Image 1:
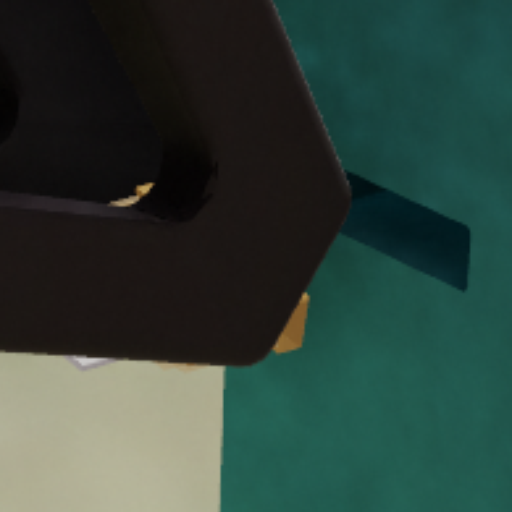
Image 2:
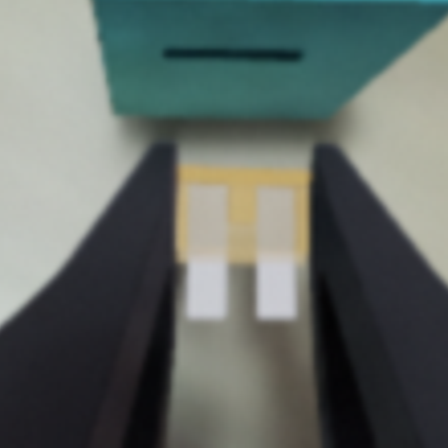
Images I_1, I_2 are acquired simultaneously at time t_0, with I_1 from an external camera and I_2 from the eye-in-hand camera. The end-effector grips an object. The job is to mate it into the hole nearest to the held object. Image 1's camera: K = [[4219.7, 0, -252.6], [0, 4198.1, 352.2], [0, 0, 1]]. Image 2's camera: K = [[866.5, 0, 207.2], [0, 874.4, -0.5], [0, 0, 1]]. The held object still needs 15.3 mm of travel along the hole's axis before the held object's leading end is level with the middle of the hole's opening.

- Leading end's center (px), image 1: (227, 262)
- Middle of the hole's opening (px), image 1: (382, 220)
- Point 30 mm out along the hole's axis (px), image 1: (56, 310)
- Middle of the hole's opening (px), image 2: (234, 54)
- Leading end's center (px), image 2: (241, 169)
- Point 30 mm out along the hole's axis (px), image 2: (235, 290)
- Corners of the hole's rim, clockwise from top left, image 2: (163, 48), (307, 51), (301, 60), (162, 57)
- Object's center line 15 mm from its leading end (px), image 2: (241, 292)
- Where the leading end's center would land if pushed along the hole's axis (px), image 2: (240, 53)
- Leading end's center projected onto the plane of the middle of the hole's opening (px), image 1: (390, 217)
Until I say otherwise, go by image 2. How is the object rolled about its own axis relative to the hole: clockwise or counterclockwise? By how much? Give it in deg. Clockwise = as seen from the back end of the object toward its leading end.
Clockwise, 9°
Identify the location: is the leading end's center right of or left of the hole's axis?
Right
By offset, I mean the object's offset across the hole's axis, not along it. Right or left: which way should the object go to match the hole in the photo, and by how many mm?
Left, 0.9 mm
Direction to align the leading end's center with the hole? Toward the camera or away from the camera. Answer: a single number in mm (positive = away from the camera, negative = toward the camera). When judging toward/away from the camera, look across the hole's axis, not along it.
0.4
